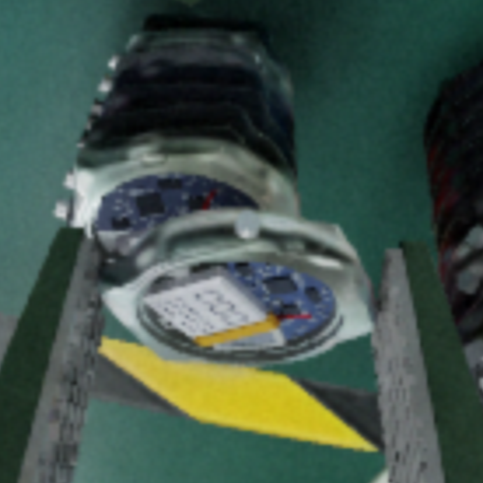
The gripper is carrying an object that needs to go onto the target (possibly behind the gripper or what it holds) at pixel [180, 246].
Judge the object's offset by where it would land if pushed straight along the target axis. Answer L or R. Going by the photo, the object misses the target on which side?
R

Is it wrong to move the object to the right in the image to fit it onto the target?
Yes

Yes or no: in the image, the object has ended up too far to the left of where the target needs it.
No

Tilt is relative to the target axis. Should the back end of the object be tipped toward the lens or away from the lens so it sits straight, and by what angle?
Toward the lens, 9°
